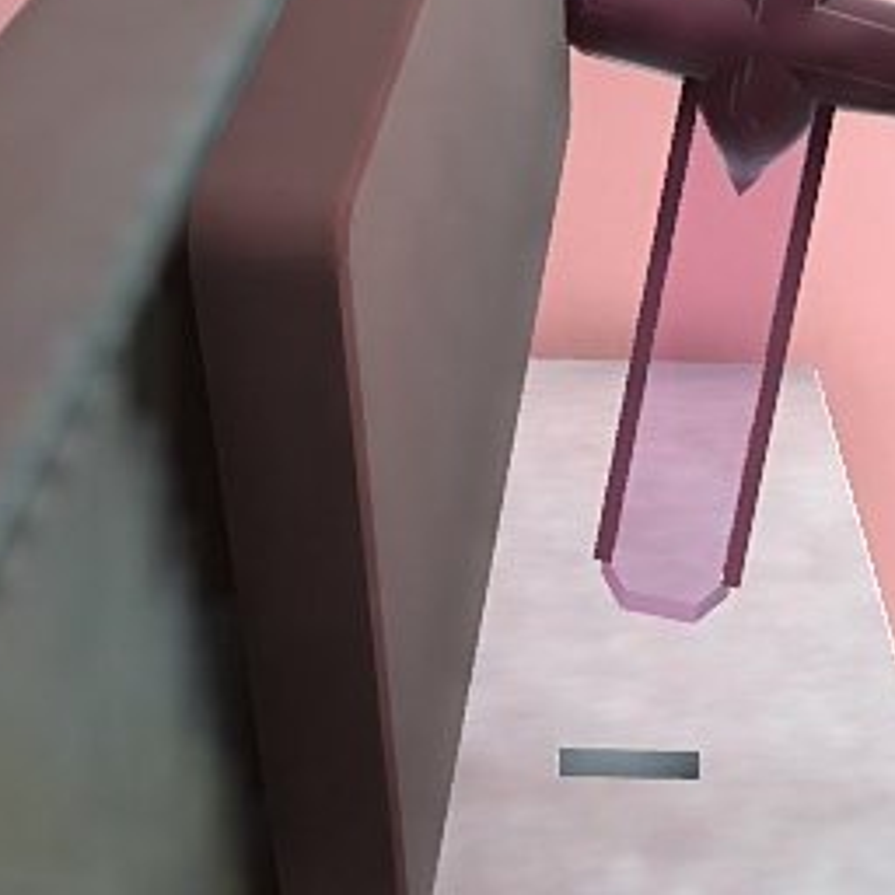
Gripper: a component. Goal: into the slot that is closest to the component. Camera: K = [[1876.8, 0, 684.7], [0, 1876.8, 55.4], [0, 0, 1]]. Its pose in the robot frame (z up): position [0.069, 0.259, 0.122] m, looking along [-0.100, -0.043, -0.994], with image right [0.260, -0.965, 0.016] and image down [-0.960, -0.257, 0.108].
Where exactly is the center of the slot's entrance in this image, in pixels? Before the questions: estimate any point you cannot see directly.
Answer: (628, 763)

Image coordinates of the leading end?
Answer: (659, 607)

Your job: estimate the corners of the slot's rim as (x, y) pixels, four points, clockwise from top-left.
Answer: (558, 748), (699, 751), (700, 779), (554, 776)

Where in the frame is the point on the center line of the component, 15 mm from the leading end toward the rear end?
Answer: (723, 276)

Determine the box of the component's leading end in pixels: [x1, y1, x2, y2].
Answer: [593, 584, 723, 629]

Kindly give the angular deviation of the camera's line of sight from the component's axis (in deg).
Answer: 66

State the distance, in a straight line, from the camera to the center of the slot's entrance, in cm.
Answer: 9.9 cm

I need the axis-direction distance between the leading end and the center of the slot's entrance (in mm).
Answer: 12

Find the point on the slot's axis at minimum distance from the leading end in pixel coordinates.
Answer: (634, 524)

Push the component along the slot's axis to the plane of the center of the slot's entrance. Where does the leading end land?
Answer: (652, 873)

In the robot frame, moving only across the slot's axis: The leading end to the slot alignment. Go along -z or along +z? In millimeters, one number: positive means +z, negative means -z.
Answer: -10

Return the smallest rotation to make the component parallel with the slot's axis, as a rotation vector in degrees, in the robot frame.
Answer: [0, 2, 9]

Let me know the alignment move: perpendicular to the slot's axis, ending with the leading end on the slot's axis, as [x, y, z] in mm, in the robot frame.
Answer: [-0.3, 1.2, -10.1]

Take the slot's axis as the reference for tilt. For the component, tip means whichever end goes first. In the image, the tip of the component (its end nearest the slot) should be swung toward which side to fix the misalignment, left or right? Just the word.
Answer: right

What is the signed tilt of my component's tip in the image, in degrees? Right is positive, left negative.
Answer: -9°

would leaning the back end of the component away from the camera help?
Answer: yes

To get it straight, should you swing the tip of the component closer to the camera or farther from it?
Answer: closer

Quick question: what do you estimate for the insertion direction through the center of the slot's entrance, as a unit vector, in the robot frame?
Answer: [-0.97, -0.23, 0.00]

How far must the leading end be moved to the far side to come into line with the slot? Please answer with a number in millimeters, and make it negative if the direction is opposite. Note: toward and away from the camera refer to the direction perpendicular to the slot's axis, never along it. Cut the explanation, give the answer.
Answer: +10

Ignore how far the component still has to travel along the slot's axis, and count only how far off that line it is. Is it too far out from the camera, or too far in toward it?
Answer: Too far in toward the camera, 10 mm.
